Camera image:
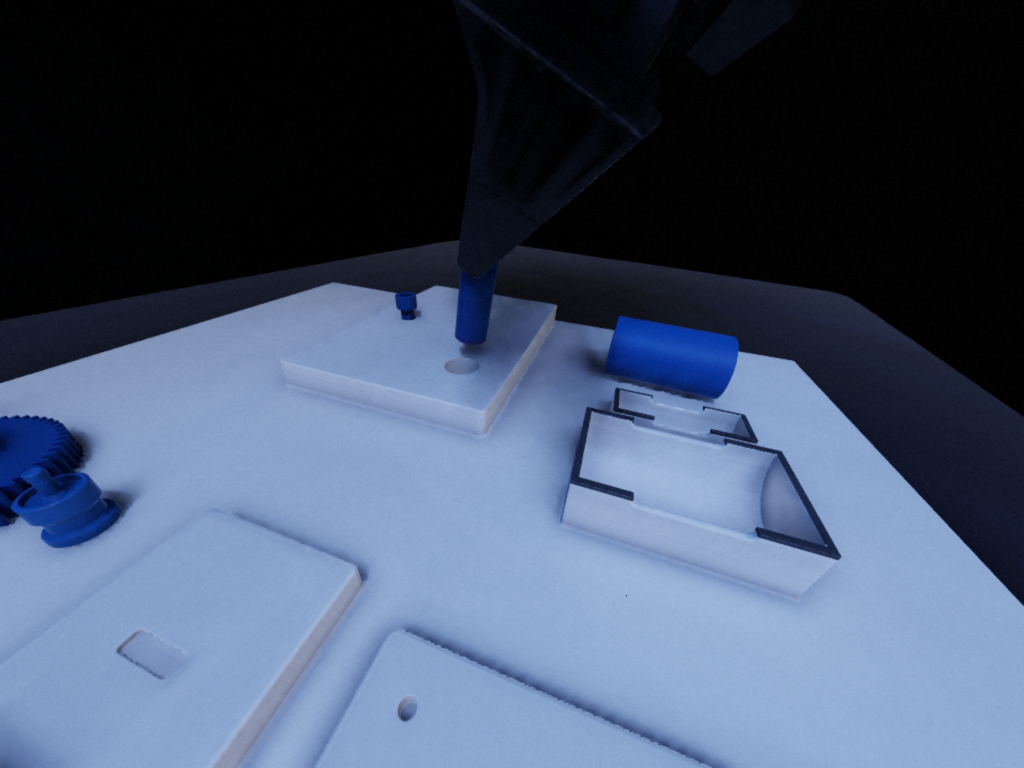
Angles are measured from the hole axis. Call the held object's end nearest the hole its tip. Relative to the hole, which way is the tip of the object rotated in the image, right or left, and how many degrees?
Left, 6 degrees
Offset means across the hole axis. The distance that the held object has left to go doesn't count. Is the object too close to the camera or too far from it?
Too far
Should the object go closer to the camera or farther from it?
Closer
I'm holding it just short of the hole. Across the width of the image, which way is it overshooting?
To the right.
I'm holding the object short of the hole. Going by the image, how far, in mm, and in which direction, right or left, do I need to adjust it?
4 mm, left
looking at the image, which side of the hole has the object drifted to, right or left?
right
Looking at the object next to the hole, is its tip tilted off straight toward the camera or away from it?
Its tip is tilted off away from the camera.
